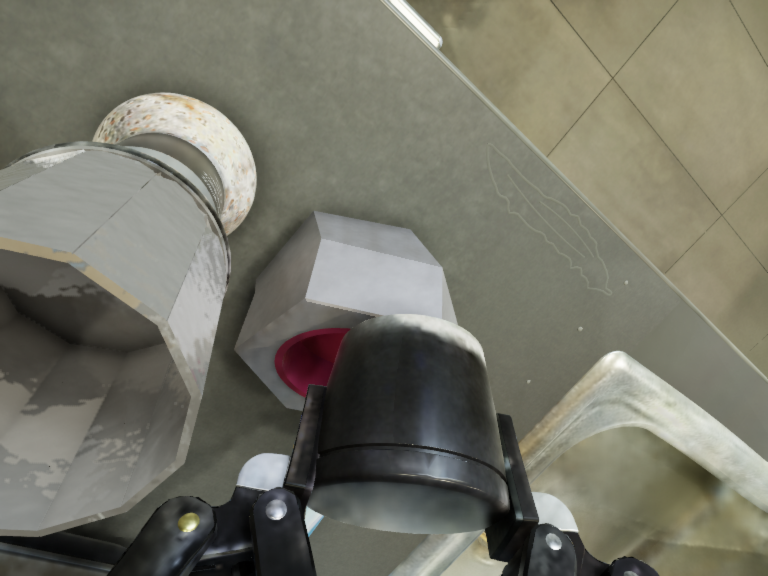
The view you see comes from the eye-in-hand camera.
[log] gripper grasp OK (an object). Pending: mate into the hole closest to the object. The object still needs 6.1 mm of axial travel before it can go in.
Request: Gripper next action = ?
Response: Tilt the object's rear end 2.8° closer to the camera, pivoting on its leading end. Move the object 21.4 mm left and 29.3 mm farther from the camera. Then guide it straight in.
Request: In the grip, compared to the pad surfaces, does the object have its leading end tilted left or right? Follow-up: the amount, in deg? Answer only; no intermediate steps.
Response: right, 0.6°
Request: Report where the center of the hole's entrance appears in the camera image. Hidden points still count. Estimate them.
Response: (352, 375)
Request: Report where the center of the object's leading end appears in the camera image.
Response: (410, 353)
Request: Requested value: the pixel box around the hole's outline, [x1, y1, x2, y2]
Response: [282, 333, 422, 408]
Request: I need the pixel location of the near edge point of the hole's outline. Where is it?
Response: (353, 333)
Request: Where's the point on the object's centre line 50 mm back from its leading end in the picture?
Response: (400, 505)
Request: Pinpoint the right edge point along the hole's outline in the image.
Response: (421, 383)
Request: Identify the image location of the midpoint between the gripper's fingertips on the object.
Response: (404, 410)
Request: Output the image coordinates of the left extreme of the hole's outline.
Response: (282, 367)
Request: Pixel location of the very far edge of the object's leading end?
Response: (404, 386)
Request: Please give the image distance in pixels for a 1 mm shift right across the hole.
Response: 2.4
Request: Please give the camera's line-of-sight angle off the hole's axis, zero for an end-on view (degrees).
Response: 59.5°
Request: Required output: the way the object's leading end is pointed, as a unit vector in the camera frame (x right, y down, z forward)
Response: [0.10, -0.77, 0.63]
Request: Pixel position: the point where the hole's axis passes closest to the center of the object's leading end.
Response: (349, 388)
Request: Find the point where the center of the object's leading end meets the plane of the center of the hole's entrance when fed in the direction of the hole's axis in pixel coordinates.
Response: (411, 339)
